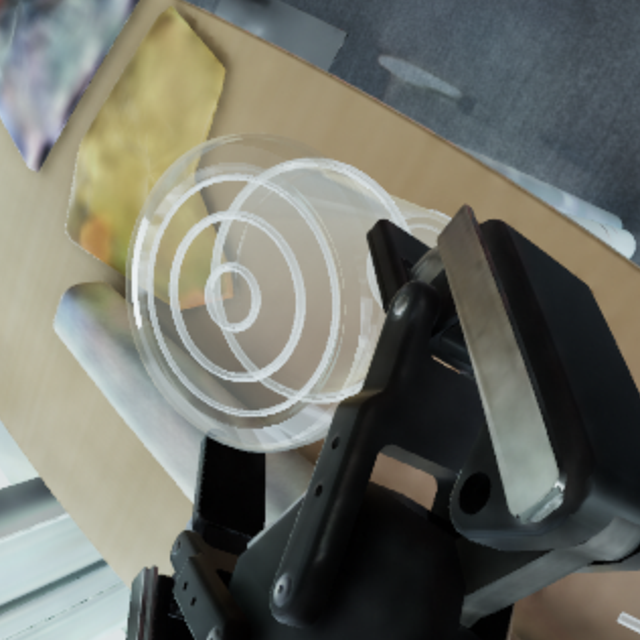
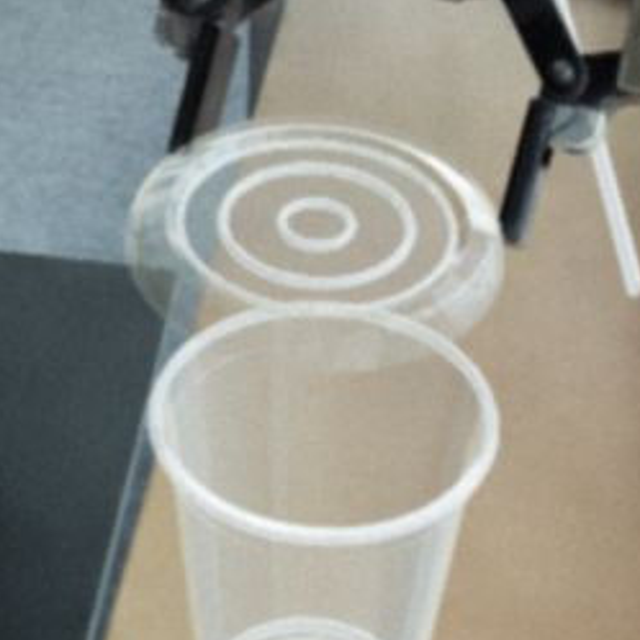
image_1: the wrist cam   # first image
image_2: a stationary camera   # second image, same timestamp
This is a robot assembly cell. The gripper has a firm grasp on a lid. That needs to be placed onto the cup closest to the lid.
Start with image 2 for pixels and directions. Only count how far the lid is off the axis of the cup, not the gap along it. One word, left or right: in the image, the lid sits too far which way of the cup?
left
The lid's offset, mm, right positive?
-4.6 mm
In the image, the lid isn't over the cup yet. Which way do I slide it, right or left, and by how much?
Right, 4.6 mm
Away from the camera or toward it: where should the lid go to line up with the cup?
Toward it
